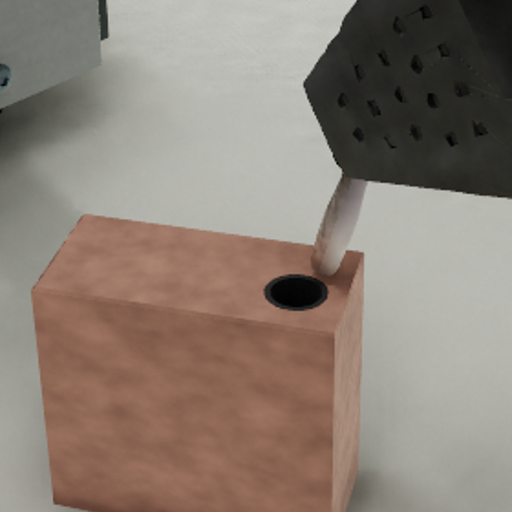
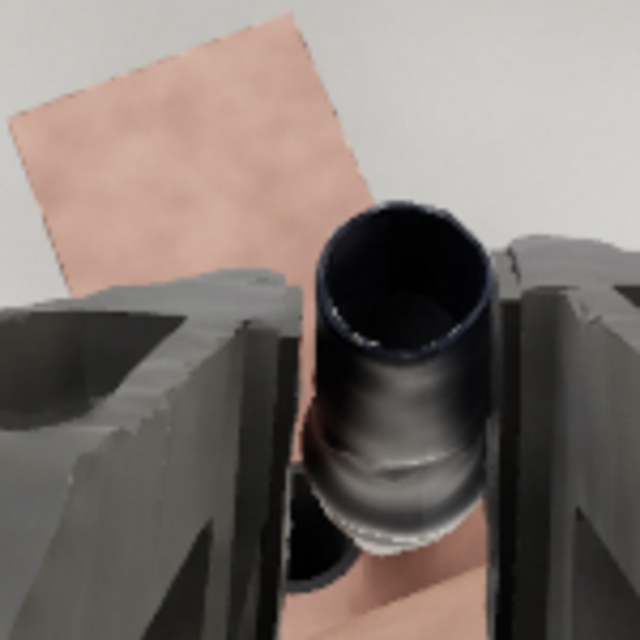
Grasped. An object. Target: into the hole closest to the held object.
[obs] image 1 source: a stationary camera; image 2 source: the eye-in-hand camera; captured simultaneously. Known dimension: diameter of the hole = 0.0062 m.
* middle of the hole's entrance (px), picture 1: (296, 292)
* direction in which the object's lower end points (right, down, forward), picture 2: [-0.06, 0.40, 0.91]
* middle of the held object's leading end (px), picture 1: (322, 270)
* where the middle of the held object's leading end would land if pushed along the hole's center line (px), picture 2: (384, 534)

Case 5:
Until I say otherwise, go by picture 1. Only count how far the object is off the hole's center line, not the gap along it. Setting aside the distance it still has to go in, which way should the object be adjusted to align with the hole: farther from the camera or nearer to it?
Nearer
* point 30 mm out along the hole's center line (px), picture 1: (296, 67)
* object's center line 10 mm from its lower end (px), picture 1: (343, 202)
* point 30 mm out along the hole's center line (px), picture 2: (200, 238)
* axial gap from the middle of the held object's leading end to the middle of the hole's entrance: 0.8 mm
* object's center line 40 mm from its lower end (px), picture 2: (390, 284)
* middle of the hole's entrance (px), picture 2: (296, 527)

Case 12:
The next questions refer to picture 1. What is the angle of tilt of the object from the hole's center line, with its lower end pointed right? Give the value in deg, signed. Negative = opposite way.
-14

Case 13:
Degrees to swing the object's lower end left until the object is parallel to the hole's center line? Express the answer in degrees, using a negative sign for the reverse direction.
-14
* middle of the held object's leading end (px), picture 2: (383, 527)
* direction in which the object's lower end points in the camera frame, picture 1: [-0.19, 0.84, 0.50]
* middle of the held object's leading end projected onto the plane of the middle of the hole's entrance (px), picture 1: (322, 275)

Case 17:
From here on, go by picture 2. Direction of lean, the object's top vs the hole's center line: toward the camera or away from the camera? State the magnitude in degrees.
toward, 13°

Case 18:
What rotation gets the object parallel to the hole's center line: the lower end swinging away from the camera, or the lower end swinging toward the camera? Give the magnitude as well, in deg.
toward, 13°
